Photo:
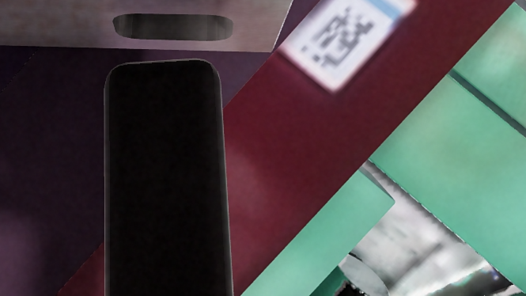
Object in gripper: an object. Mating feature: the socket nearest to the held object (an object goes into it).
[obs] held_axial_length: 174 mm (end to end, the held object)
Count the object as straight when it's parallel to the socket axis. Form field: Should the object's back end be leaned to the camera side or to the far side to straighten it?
The back end should be leaned 9° to the far side.
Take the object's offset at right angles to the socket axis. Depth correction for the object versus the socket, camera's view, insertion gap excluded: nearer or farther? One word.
nearer
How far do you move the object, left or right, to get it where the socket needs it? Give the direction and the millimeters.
2 mm right
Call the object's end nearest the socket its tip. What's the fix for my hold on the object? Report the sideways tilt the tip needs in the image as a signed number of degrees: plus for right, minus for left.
4°
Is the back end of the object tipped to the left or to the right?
right
